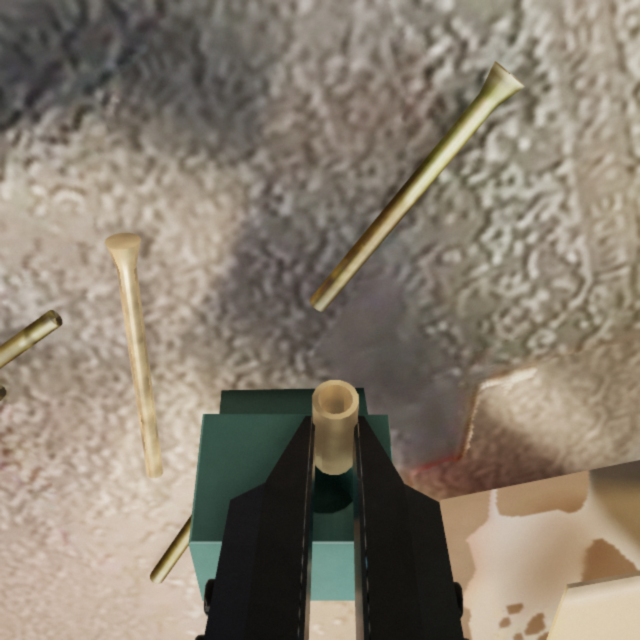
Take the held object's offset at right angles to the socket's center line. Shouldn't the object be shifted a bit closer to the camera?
Yes
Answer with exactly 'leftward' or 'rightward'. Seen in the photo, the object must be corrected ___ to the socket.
leftward
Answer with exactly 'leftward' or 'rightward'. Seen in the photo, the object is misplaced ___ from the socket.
rightward
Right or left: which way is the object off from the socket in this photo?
It's off to the right.
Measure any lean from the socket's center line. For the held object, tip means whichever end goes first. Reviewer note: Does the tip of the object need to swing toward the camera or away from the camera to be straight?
The tip needs to swing 3° toward the camera.
